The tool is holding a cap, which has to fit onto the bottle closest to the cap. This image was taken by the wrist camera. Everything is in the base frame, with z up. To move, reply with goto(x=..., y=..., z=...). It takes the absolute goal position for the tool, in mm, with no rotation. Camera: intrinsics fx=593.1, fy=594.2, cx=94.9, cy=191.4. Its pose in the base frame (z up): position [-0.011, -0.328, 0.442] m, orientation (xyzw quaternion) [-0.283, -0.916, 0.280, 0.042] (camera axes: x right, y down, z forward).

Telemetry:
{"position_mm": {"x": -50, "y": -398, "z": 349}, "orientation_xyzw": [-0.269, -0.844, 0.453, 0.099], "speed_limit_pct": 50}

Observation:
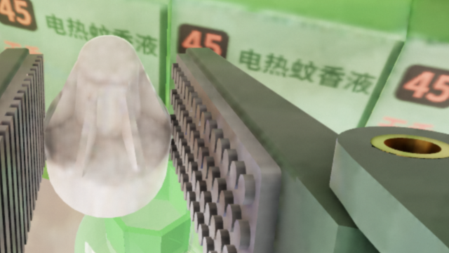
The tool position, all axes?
{"x": -50, "y": -398, "z": 349}
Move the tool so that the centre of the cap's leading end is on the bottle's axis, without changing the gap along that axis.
goto(x=-54, y=-388, z=349)
